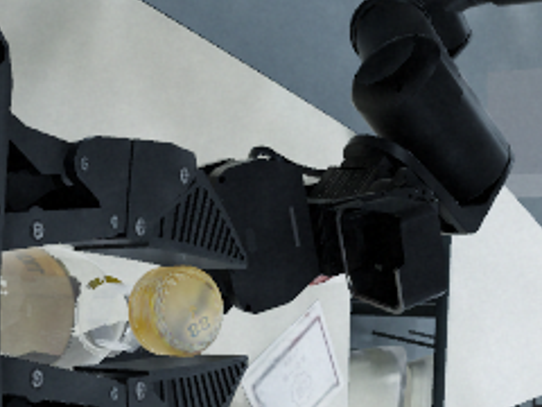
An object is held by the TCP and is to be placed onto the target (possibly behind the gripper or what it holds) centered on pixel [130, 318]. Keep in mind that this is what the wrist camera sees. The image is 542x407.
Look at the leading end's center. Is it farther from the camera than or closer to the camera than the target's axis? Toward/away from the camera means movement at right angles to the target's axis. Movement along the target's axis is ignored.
closer
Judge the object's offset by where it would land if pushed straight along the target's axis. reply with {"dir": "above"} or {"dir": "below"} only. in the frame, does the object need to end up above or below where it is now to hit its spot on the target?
{"dir": "below"}
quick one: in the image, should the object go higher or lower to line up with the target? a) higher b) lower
b
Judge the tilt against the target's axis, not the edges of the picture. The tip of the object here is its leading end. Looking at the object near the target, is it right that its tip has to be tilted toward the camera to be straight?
Yes
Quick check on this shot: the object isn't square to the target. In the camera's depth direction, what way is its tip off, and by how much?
Away from the camera, 12°
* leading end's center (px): x=164, y=310
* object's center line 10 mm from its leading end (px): x=179, y=311
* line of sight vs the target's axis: 42°
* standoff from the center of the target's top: 23 mm
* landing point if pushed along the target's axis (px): x=122, y=309
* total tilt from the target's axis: 12°
